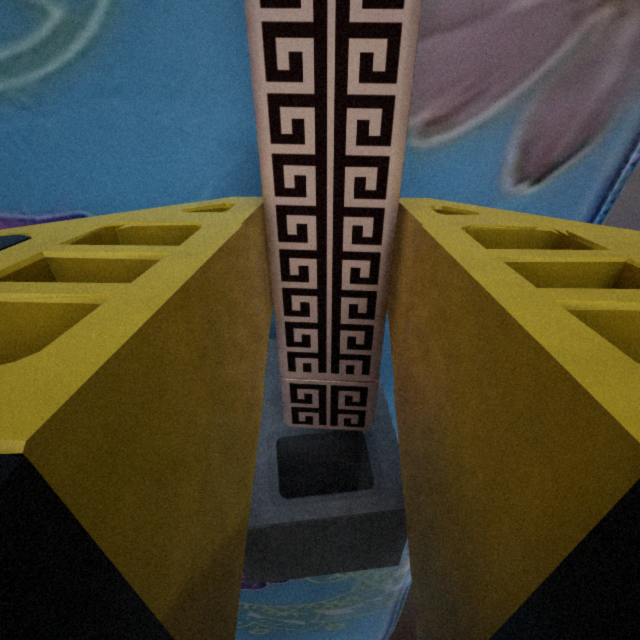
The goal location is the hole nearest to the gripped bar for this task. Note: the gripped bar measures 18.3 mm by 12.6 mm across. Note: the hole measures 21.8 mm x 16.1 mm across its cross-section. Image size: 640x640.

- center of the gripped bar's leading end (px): (328, 407)
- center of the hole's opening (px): (323, 462)
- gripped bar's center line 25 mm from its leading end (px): (329, 322)
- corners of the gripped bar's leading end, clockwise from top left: (290, 383), (370, 386), (370, 434), (283, 430)
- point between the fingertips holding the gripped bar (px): (331, 232)
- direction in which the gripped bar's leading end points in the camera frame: [0.01, 0.73, 0.68]
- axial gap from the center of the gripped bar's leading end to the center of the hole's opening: 0.018 m
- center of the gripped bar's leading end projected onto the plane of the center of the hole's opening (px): (327, 453)

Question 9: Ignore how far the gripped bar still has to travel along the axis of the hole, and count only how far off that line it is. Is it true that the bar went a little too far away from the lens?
Yes

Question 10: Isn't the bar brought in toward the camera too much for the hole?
No

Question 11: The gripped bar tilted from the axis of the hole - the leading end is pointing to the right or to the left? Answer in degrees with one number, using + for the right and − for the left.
+1

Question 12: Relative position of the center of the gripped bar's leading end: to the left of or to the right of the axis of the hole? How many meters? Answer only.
right, 0.001 m

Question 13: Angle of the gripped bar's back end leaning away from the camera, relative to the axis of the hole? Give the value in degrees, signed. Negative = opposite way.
+1

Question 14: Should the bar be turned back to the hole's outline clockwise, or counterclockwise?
counterclockwise

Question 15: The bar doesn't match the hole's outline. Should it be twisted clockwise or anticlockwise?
anticlockwise

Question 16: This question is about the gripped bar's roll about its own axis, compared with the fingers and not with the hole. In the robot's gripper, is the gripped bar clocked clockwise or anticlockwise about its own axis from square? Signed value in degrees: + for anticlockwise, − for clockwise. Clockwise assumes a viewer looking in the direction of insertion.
-3
